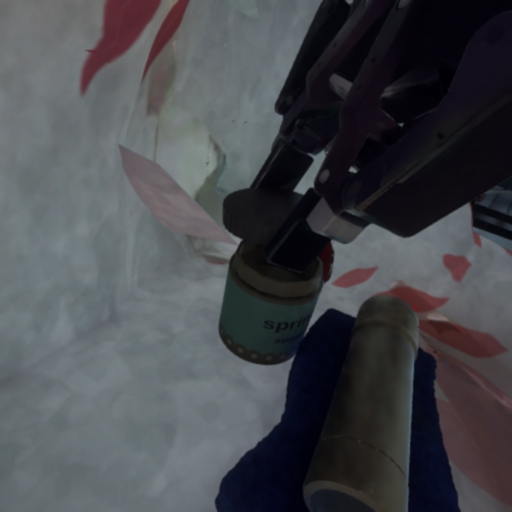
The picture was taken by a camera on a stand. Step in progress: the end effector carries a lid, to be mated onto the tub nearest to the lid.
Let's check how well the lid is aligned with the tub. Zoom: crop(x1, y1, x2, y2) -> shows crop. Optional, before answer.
crop(220, 170, 380, 330)
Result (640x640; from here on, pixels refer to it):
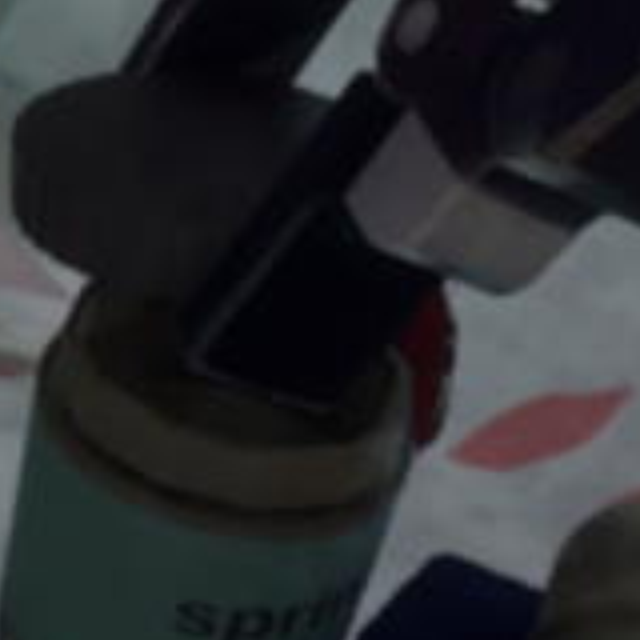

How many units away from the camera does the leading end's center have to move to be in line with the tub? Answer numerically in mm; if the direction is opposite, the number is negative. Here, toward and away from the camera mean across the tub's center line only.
-19

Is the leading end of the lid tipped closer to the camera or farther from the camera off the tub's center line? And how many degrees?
3° farther

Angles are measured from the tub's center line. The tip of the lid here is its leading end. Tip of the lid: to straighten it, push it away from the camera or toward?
Toward

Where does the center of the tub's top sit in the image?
(240, 347)

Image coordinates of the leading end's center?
(199, 207)

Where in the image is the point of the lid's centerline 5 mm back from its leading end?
(203, 172)

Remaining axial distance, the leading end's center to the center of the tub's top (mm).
8 mm

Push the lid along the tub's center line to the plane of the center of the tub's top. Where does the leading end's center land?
(187, 261)

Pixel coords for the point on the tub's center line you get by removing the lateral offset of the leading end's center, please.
(255, 289)
